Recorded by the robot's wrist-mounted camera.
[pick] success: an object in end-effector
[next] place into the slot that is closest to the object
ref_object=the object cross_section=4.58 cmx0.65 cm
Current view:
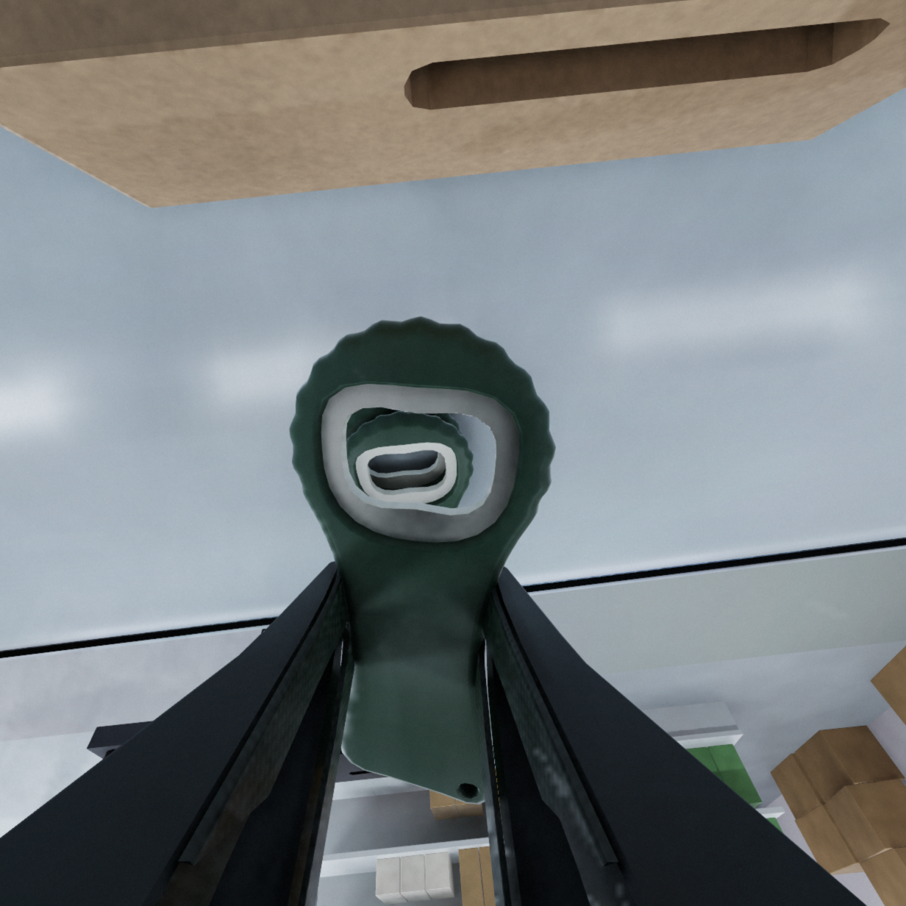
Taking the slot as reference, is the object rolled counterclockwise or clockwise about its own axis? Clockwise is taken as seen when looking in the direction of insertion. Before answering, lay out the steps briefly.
Across its leading end, its midline runs from (371, 315) to (466, 317)
Matched to the slot, that would run from (369, 316) to (466, 316)
So it's rolled about 11° counterclockwise
Final answer: Counterclockwise

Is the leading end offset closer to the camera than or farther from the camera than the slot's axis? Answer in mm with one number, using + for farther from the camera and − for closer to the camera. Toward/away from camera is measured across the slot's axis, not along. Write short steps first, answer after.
Leading end at (418, 316), slot at (637, 67)
Gap along the axis ≈ 20.0 mm
Pushed straight in, it lands at (402, 176)
Its miss has a component of 59.0 px farther from the camera
Scale that way ≈ 3.75 px/mm
Offset = 59.0 / 3.75 = 15.7 mm
Final answer: 15.7

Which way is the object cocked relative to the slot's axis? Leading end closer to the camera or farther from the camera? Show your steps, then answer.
If it were straight, the object would be seen about 85° from end-on
It's seen about 95° from end-on
Its back end leans 95 - 85 = 10° farther from the camera, so its leading end points closer to the camera
Final answer: Closer

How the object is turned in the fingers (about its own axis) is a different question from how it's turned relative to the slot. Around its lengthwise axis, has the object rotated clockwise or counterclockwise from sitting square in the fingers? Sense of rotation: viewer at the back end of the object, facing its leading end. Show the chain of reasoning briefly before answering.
Across its leading end, its midline runs from (371, 315) to (466, 317)
Square in the fingers, that would run from (369, 316) to (466, 316)
So it's rolled about 10° counterclockwise
Final answer: Counterclockwise
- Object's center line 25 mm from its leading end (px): (419, 464)
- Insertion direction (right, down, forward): [-0.11, -0.98, -0.18]
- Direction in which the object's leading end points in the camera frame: [0.00, -0.94, -0.35]
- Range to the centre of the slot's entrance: 6.2 cm
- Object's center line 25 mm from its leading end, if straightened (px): (435, 472)
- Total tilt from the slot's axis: 12°
